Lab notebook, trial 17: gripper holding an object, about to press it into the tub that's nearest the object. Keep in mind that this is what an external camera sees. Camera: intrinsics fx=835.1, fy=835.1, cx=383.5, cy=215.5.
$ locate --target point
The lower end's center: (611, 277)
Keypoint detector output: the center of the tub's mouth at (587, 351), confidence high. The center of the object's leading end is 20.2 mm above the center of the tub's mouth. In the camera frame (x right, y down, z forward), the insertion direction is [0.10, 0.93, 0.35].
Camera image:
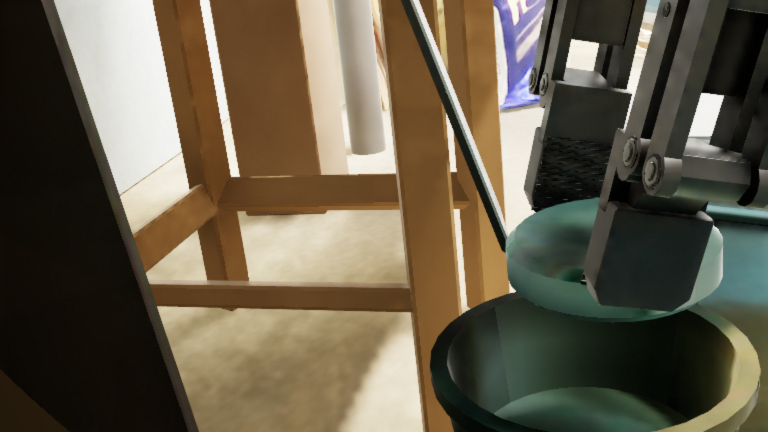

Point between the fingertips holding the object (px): (588, 251)
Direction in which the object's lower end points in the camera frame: [0.12, 0.93, 0.34]
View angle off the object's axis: 65°
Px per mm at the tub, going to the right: 4.5
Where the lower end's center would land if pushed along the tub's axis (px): (612, 360)

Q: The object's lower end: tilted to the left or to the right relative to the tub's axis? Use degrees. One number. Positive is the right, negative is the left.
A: 1

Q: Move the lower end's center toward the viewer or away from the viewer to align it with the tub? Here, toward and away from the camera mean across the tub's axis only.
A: Away

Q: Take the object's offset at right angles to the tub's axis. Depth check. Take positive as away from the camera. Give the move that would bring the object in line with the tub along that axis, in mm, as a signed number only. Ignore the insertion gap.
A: +3

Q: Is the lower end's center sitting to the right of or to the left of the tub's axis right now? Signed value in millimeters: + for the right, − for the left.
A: 5

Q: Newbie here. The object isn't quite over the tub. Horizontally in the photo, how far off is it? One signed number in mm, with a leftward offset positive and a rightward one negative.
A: -5 mm
